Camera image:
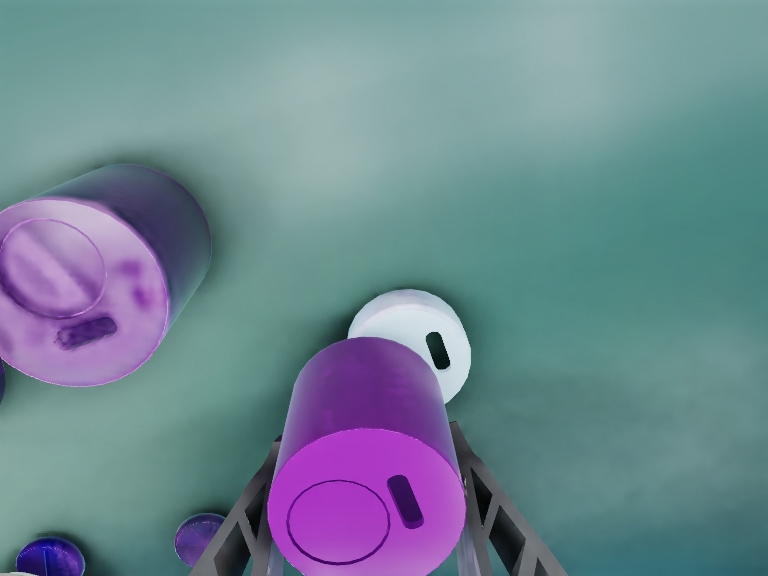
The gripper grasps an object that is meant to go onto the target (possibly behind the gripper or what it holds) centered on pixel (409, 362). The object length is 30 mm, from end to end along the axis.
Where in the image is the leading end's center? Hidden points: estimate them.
(367, 404)
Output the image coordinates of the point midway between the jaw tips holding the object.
(365, 406)
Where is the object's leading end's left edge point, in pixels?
(292, 412)
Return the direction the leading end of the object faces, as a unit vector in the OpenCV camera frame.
[-0.02, -0.33, 0.94]
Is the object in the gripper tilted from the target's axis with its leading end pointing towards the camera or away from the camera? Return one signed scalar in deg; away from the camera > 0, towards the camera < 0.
1
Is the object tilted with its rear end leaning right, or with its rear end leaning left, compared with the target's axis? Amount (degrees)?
left, 1°
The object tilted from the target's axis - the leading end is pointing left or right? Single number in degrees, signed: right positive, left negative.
1
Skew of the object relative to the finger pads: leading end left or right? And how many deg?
right, 1°
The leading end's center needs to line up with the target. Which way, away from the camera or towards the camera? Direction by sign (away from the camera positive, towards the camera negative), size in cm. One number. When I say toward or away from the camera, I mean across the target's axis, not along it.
-0.61
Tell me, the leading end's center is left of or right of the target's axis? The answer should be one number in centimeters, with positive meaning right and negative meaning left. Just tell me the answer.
-0.85
